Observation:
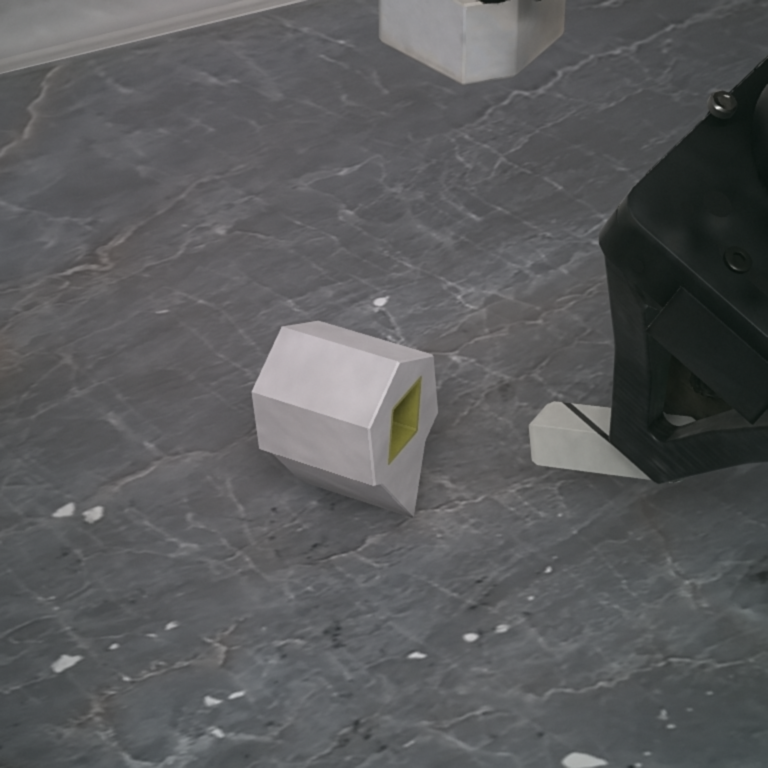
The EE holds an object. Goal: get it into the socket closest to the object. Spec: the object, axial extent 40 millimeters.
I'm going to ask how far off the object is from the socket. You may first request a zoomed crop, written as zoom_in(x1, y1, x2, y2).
zoom_in(320, 210, 680, 570)
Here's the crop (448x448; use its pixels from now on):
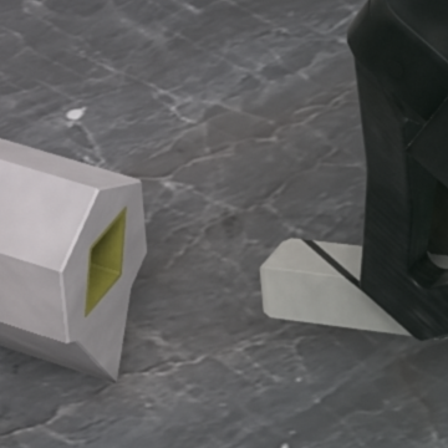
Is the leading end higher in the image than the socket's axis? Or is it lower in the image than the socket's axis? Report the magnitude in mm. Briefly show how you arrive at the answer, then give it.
Leading end at (272,276), socket at (105,261)
Gap along the axis ≈ 33.0 mm
Pushed straight in, it lands at (117,229)
Its miss has a component of 34.2 px toward the top of the picture
Scale that way ≈ 5.29 px/mm
Offset = 34.2 / 5.29 = 6.5 mm
Answer: higher, 6.5 mm
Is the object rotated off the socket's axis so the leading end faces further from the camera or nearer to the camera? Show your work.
If it were straight, the object would be seen about 68° from end-on
It's seen about 58° from end-on
Its tail end leans 68 - 58 = 10° nearer to the camera, so its leading end points further from the camera
Answer: further
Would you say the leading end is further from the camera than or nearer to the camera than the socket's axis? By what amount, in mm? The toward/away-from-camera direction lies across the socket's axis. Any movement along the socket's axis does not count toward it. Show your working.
Leading end at (272,276), socket at (105,261)
Gap along the axis ≈ 33.0 mm
Pushed straight in, it lands at (117,229)
Its miss has a component of 2.0 px further from the camera
Scale that way ≈ 2.24 px/mm
Offset = 2.0 / 2.24 = 0.9 mm
Answer: further, 0.9 mm
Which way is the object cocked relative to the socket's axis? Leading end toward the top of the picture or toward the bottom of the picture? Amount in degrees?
down, 9°
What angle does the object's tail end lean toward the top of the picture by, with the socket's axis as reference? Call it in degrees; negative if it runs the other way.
+9
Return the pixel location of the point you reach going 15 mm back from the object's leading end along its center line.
(341,285)
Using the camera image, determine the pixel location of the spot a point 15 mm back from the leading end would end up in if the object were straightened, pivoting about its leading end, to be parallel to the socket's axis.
(344,299)
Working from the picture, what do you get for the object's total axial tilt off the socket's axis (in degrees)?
13°
